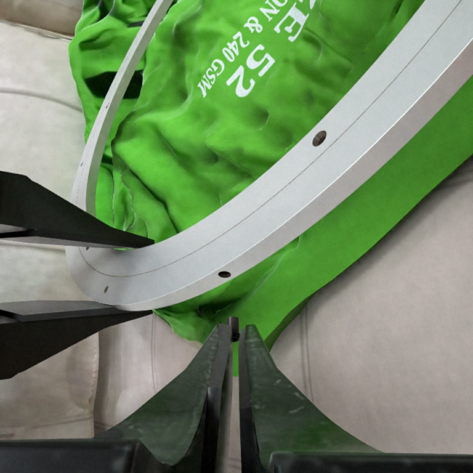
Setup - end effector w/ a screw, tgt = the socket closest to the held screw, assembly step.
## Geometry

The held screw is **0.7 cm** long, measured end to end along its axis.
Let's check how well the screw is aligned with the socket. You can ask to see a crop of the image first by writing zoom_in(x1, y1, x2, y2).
zoom_in(160, 260, 280, 380)
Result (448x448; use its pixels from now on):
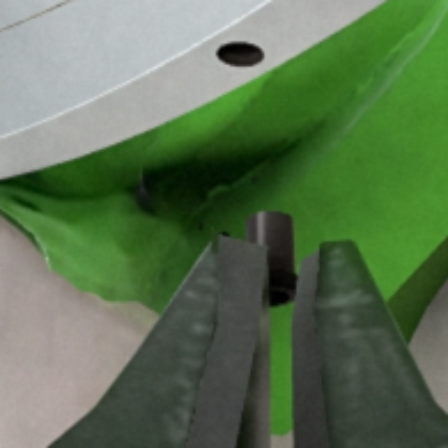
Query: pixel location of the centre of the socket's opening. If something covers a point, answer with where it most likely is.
(240, 54)
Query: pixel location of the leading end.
(269, 221)
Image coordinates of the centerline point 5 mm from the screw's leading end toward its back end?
(271, 275)
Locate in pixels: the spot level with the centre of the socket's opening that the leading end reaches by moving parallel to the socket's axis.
(277, 64)
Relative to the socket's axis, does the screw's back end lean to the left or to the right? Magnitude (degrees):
5 deg right
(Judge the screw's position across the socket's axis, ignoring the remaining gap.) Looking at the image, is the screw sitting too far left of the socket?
No
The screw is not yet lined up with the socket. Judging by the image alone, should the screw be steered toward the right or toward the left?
Toward the left
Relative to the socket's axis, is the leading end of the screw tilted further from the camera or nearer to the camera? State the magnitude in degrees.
0 deg
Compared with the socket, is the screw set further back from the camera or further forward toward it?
Further back
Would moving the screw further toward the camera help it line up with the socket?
Yes
